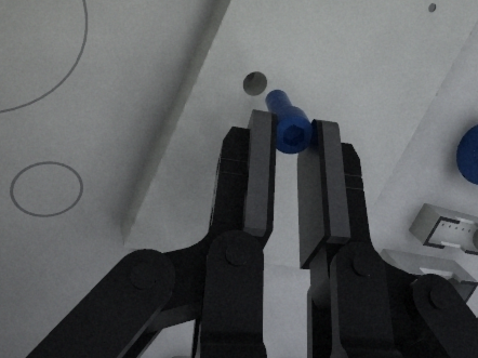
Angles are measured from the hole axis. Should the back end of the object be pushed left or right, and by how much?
Right, 12°
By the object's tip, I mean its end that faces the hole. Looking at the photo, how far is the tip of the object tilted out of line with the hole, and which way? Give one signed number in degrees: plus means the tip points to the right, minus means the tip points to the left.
12°
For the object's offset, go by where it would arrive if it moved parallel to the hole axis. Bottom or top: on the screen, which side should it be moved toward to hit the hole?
top
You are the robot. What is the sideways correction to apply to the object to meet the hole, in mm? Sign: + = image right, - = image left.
-3 mm
